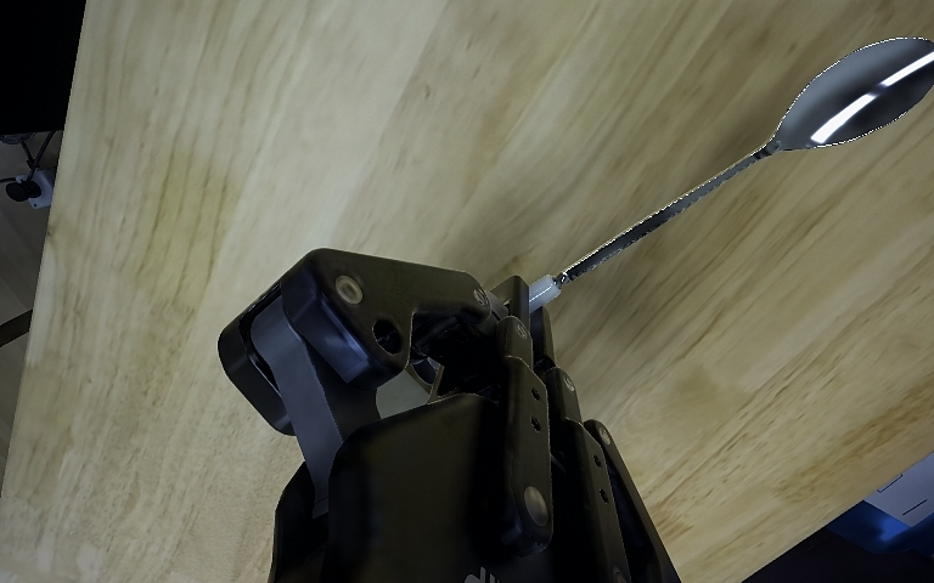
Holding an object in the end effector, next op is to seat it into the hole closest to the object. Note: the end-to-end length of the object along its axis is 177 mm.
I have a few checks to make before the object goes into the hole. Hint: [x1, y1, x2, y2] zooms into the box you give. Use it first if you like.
[360, 310, 490, 440]
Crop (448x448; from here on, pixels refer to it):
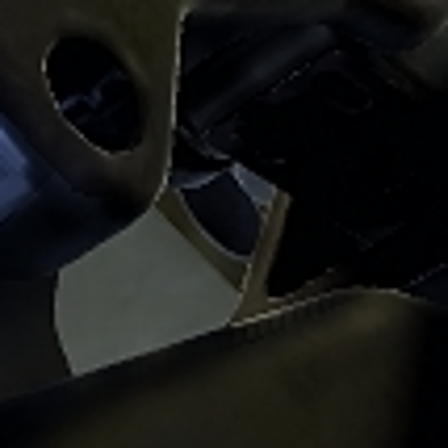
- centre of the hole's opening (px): (221, 204)
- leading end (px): (244, 181)
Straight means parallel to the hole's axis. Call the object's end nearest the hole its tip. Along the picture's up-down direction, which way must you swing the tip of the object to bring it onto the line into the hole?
Downward
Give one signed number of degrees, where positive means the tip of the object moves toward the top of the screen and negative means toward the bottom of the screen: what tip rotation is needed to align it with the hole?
-5
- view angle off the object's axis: 61 degrees
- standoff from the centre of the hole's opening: 1.3 mm
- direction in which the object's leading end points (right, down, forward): [-0.78, 0.53, 0.34]
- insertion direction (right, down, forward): [-0.73, 0.60, 0.32]
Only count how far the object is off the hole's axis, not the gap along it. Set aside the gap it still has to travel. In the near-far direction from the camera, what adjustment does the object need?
Move it nearer the camera.
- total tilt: 5 degrees
